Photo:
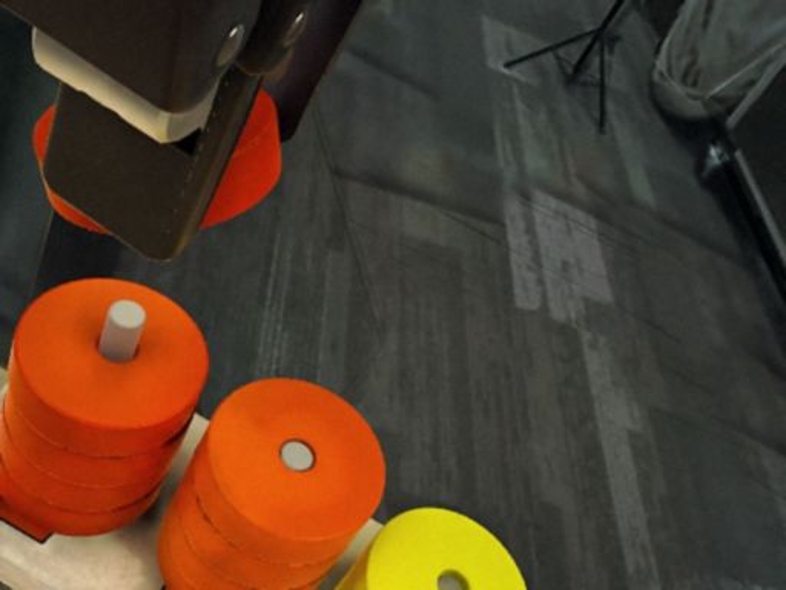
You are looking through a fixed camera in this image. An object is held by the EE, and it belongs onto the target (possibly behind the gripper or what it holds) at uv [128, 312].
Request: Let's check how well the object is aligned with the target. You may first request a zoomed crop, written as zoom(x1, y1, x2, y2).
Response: zoom(0, 0, 450, 450)
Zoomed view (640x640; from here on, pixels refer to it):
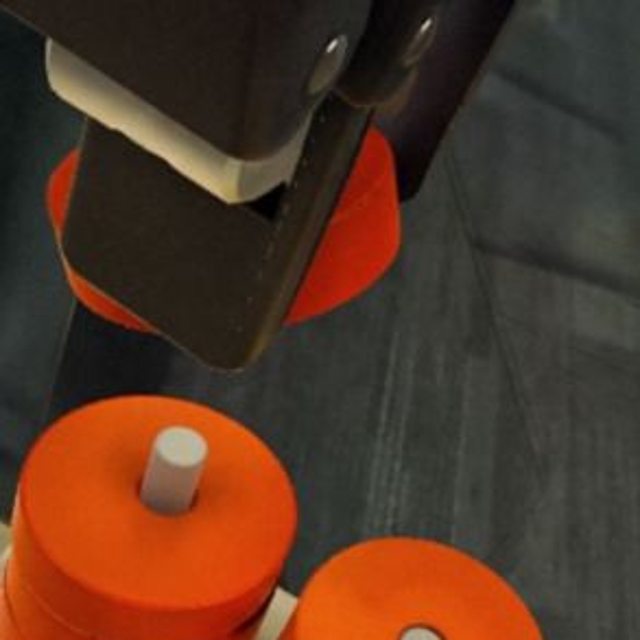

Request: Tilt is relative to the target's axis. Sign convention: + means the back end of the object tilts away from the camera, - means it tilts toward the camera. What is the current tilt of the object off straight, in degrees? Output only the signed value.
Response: +8

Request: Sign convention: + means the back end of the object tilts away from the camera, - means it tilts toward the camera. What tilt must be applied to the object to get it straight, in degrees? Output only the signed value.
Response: -8

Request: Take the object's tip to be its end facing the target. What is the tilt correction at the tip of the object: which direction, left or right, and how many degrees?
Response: Left, 24°

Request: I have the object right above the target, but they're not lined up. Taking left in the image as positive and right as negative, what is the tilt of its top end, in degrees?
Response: 24°
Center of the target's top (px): (182, 444)
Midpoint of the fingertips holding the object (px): (260, 225)
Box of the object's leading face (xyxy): [68, 174, 400, 338]
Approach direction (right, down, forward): [-0.39, 0.65, 0.65]
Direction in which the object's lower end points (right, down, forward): [0.01, 0.79, 0.61]
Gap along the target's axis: 3.49 cm
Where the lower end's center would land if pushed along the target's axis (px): (177, 443)
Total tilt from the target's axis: 25°
